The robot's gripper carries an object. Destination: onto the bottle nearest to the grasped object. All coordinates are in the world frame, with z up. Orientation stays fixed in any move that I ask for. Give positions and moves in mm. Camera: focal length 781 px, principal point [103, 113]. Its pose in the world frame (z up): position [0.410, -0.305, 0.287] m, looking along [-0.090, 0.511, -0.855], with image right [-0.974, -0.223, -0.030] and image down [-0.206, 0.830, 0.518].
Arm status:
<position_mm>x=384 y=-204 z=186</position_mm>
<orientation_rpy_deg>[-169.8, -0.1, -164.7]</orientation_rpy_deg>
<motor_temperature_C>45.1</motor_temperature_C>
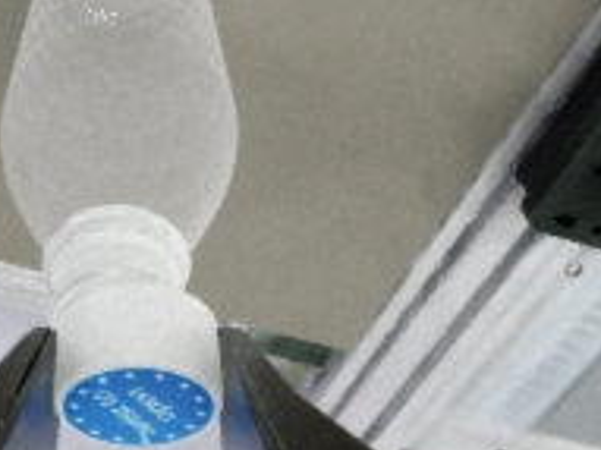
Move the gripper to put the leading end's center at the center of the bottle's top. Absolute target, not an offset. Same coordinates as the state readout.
x=387 y=-198 z=181
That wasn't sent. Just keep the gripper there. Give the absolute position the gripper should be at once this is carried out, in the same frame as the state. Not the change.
x=384 y=-204 z=186
